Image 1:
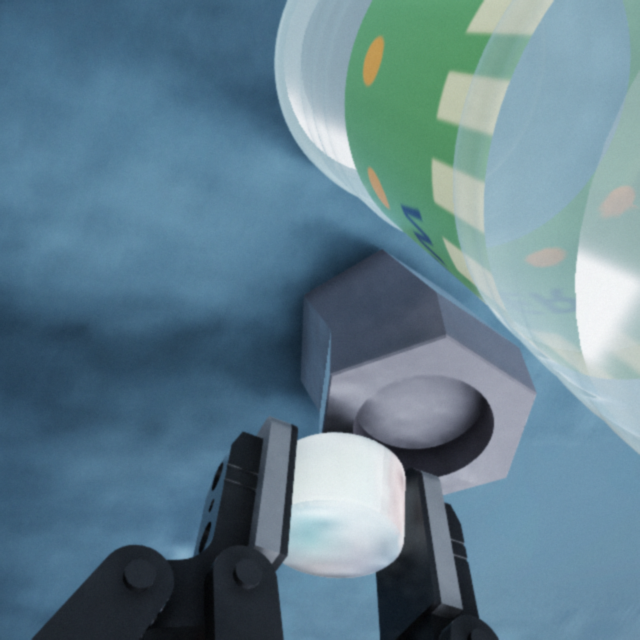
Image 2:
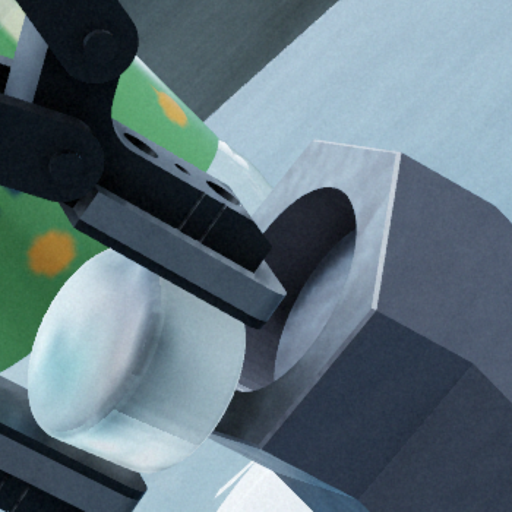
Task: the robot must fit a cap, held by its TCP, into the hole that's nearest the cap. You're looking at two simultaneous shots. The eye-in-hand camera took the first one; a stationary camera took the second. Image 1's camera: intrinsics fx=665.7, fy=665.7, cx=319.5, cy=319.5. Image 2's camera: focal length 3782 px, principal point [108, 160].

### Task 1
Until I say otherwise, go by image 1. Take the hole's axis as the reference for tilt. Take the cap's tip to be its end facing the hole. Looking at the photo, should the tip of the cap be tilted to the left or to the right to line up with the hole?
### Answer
To the left.
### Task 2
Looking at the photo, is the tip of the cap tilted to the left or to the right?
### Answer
To the right.
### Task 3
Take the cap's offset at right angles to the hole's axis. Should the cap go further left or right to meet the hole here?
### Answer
right
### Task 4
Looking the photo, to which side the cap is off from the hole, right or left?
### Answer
Left
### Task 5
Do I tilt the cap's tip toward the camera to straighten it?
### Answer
No.
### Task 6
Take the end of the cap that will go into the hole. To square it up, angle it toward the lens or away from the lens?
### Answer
Away from the lens
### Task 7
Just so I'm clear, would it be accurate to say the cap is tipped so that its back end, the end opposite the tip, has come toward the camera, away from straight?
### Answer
No
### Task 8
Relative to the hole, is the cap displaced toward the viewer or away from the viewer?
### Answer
Away from the viewer
